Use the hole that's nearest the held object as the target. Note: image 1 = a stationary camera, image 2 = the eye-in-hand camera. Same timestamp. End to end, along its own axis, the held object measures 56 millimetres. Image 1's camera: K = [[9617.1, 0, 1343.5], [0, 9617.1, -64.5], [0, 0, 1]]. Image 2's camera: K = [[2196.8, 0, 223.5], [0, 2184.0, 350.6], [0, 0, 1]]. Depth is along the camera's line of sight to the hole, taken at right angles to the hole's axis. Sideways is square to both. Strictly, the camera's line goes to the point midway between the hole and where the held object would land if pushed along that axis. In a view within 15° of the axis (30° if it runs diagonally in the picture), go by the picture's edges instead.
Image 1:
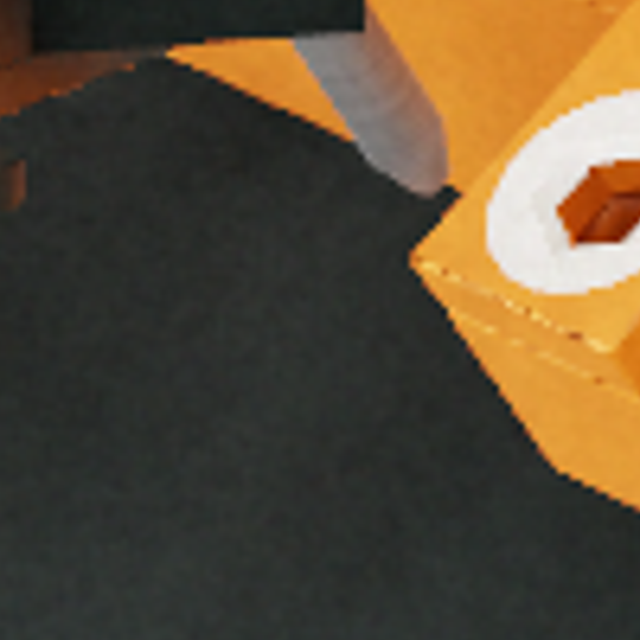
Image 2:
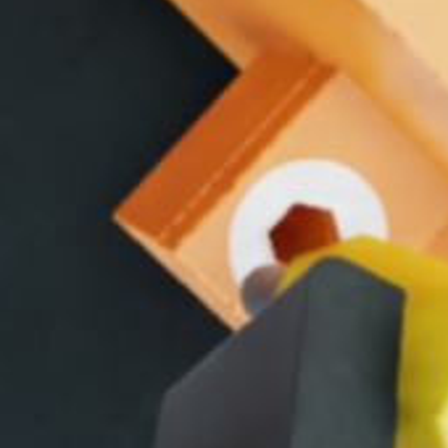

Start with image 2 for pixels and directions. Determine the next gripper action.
Shift the held object 6 mm toward the top of the picture and 6 mm further from the camera. Then guide it straight in.
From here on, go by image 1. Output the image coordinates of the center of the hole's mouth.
(602, 192)
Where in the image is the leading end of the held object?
(433, 182)
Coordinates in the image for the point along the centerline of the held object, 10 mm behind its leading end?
(361, 70)
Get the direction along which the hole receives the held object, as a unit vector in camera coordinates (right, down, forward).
[0.36, 0.64, 0.68]
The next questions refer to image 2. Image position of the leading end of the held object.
(253, 286)
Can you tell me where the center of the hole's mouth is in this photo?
(308, 242)
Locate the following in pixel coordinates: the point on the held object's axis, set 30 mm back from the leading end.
(387, 348)
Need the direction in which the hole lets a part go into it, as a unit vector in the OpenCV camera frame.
[-0.30, -0.21, 0.93]
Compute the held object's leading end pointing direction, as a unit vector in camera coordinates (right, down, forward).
[-0.31, -0.18, 0.93]
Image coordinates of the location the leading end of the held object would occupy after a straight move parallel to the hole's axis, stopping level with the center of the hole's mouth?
(227, 271)
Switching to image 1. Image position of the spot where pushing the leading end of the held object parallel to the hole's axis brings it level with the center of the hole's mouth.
(485, 257)
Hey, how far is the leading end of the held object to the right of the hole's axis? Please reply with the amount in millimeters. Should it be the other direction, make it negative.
-8
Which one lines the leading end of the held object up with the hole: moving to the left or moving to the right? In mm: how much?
right, 8 mm
